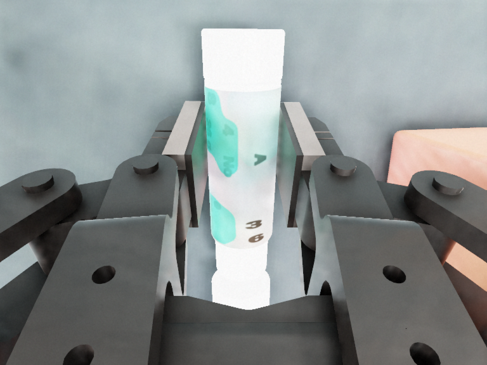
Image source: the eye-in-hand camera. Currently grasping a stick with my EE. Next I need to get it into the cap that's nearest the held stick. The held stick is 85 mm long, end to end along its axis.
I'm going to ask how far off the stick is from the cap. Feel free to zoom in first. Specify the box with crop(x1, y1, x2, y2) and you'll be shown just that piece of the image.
crop(120, 40, 400, 320)
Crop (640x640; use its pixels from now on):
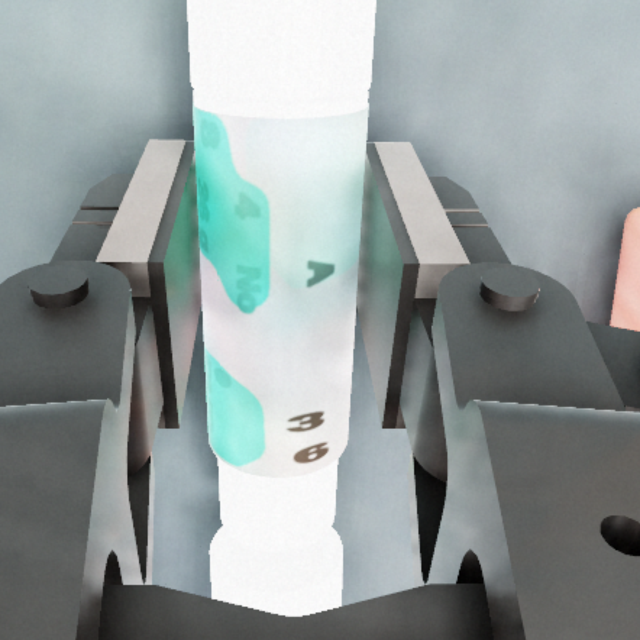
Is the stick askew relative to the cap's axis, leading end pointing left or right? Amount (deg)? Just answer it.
left, 1 degree
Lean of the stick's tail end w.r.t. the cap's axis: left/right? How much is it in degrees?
right, 1 degree
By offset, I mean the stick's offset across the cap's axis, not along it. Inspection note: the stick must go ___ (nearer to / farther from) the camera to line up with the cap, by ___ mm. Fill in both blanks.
Nearer to, 2 mm
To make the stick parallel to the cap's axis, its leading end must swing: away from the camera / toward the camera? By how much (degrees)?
toward, 7 degrees
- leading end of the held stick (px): (277, 511)
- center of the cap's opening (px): (276, 546)
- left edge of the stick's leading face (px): (220, 511)
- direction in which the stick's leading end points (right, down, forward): [-0.01, 0.89, 0.45]
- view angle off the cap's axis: 53 degrees
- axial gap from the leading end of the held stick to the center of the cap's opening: 6 mm
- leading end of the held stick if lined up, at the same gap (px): (275, 518)
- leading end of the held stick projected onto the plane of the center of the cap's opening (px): (277, 538)
